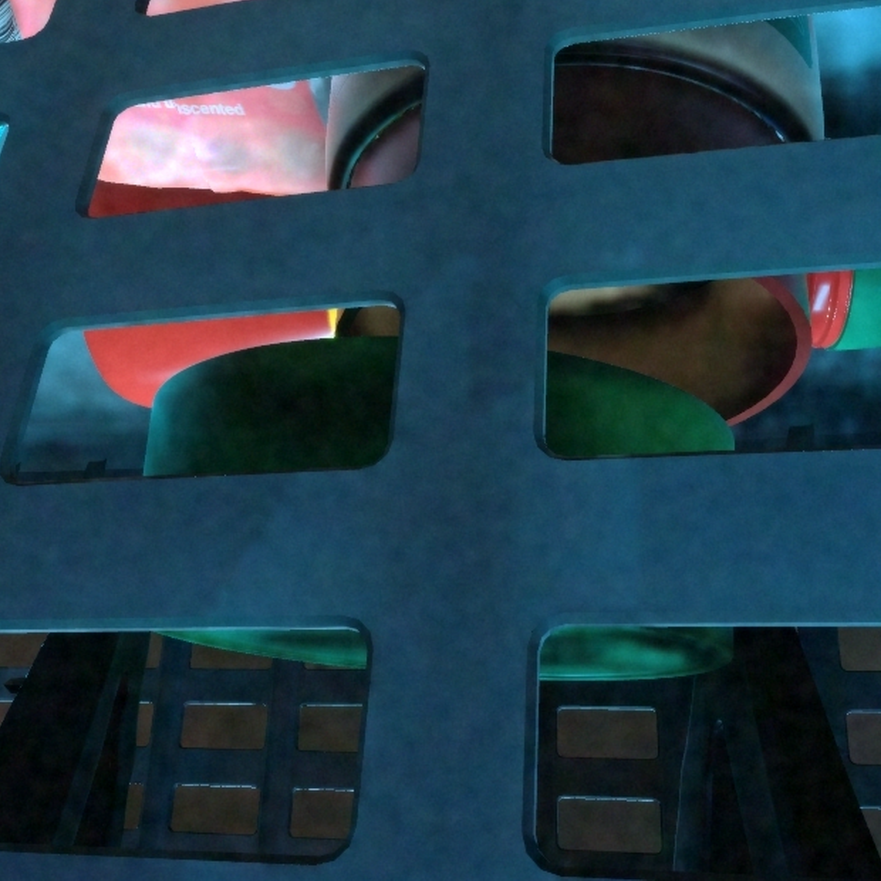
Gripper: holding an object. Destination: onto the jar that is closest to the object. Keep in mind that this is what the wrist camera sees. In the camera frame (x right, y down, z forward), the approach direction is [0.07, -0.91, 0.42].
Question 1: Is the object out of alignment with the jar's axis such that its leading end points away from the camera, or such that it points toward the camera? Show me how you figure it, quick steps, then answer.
Leading end at [439, 443]
10 mm back along its center line: [433, 525]
If it were straight, that would be at [435, 522]
The difference has a component of 3.7 px away from the camera
At about 2.99 px/mm, that's 3.7 / 2.99 = 1.2 mm
Its back end leans asin(1.2 / 10) = 7° that way, so its leading end points toward the camera
=> toward

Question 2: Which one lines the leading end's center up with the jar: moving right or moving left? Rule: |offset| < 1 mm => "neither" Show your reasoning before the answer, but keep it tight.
Leading end at [439, 443], jar at [565, 362]
Gap along the axis ≈ 13.9 mm
Pushed straight on, it lands at [445, 340]
Its miss has a component of 121.3 px left
Scale that way ≈ 8.01 px/mm
Offset = 121.3 / 8.01 = 15.1 mm
=> right

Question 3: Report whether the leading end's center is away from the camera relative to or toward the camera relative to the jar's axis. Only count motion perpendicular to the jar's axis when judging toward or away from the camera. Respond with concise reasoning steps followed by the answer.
Leading end at [439, 443], jar at [565, 362]
Gap along the axis ≈ 13.9 mm
Pushed straight on, it lands at [445, 340]
Its miss has a component of 18.9 px toward the camera
Scale that way ≈ 3.82 px/mm
Offset = 18.9 / 3.82 = 4.9 mm
=> toward

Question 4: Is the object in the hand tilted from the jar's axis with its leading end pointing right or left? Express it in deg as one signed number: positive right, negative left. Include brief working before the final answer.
Leading end at [439, 443]
10 mm back along its center line: [433, 525]
If it were straight, that would be at [435, 522]
The difference has a component of 1.7 px left
At about 8.62 px/mm, that's 1.7 / 8.62 = 0.2 mm
Its back end leans asin(0.2 / 10) = 1° that way, so its leading end points right
=> +1

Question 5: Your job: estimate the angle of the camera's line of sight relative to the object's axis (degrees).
73

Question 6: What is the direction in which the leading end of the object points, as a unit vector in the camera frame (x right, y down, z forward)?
[0.08, -0.95, 0.30]
